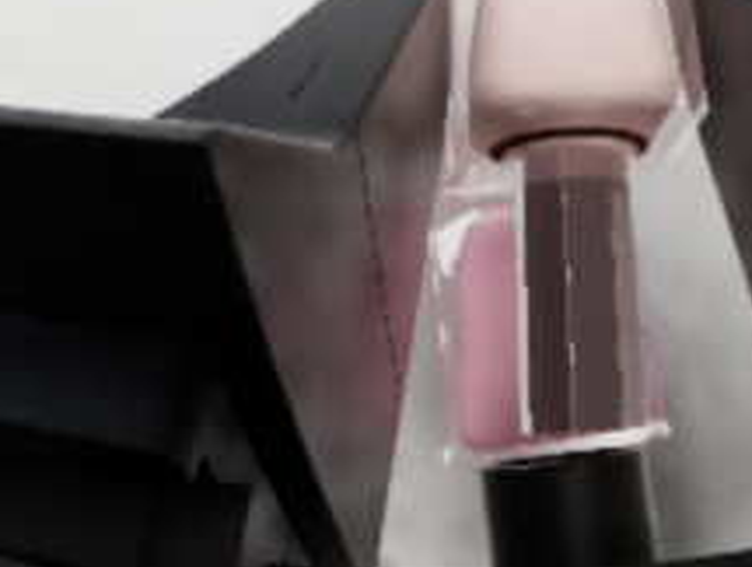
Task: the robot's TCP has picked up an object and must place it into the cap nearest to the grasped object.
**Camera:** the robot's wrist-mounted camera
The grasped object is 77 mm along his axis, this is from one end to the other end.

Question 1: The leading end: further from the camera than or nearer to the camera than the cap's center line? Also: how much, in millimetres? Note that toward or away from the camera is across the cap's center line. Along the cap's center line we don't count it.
Hard to tell from this view: somewhere between 10 mm nearer and 15 mm further. A closer look or another angle would help.
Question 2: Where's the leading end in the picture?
(582, 431)
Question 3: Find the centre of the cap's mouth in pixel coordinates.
(561, 457)
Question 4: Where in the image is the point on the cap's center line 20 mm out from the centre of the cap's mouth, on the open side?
(538, 280)
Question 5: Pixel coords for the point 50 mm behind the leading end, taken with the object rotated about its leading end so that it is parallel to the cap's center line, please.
(525, 15)
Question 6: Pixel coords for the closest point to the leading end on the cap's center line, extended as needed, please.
(558, 434)
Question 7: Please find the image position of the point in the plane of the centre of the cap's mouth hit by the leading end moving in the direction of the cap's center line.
(585, 453)
